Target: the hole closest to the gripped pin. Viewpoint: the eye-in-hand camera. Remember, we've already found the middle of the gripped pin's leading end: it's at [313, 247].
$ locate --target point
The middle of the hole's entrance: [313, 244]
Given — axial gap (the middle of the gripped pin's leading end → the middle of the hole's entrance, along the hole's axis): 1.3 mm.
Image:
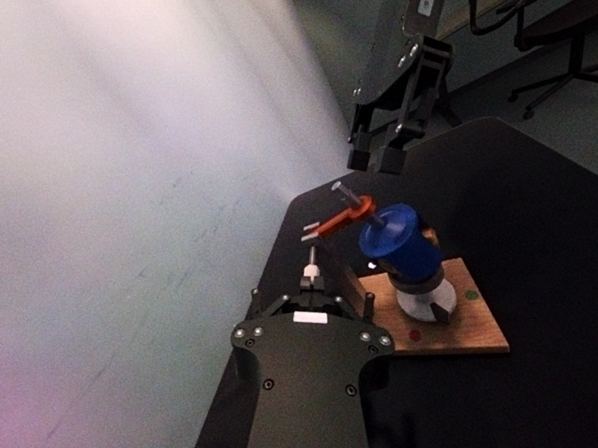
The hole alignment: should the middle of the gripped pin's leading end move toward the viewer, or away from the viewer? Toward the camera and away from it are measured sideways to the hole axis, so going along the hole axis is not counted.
toward
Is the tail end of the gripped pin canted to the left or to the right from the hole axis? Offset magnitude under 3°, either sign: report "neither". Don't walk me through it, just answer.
right
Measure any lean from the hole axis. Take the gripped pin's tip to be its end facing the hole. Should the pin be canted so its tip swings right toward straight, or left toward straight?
Right
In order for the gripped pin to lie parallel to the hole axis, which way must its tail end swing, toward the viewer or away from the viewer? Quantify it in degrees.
away, 2.5°
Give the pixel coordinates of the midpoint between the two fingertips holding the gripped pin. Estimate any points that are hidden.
[312, 283]
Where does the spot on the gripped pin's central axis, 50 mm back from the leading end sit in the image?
[310, 288]
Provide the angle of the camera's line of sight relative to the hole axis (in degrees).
46.6°
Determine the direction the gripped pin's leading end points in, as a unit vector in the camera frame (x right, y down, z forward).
[0.10, -0.62, 0.78]
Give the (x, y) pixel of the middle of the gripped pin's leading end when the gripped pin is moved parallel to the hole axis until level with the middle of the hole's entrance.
[313, 247]
